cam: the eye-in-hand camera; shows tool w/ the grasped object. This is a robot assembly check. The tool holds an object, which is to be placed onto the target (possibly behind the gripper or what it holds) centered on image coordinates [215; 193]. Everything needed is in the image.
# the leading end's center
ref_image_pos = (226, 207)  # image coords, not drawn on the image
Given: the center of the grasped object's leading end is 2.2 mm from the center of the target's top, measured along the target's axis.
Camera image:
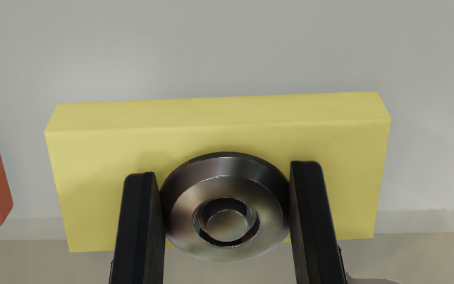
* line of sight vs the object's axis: 41°
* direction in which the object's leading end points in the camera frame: [0.01, -0.55, 0.83]
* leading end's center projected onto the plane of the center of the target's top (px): (226, 201)
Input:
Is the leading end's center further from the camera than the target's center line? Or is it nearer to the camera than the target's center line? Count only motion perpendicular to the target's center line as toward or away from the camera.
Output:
further
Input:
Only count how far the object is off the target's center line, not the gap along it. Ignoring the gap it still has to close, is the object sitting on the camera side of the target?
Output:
No
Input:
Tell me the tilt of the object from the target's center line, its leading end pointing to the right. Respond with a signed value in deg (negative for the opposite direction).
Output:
-1
